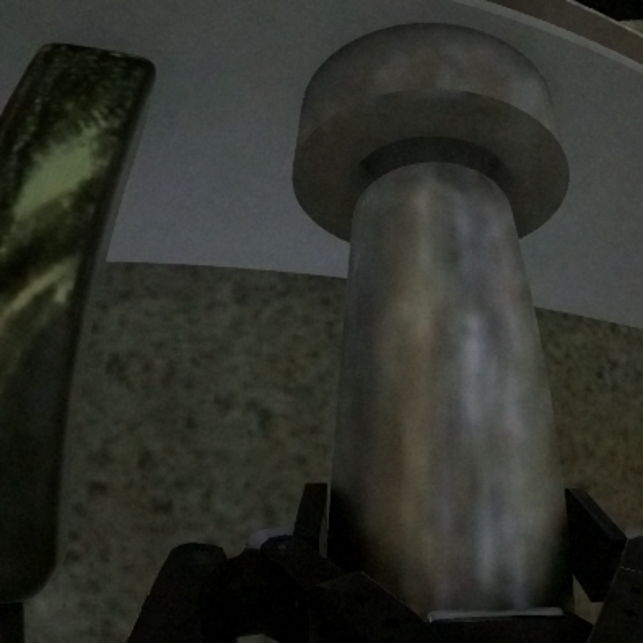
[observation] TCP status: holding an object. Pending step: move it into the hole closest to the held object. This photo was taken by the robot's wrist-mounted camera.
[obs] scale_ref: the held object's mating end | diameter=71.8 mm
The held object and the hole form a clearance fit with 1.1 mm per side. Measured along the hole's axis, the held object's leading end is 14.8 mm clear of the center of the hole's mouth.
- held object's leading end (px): (432, 222)
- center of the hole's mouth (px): (431, 191)
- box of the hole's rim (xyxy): [348, 136, 513, 234]
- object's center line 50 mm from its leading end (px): (438, 312)
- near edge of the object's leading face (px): (429, 160)
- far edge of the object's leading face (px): (434, 271)
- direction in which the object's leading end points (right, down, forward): [0.02, -0.92, 0.38]
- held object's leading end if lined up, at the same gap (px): (432, 217)
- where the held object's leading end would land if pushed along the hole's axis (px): (431, 196)
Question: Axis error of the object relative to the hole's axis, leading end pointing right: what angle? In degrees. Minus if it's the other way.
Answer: -2
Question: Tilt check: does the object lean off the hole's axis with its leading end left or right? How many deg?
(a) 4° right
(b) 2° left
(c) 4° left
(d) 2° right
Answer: b
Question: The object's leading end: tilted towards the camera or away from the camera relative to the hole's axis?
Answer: away
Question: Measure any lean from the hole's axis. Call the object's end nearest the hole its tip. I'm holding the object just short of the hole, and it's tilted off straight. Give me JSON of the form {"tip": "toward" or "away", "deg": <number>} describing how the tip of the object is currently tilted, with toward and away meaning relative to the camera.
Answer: {"tip": "away", "deg": 11}
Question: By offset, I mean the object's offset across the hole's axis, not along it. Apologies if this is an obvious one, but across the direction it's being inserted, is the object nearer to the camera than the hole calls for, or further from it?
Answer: further
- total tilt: 11°
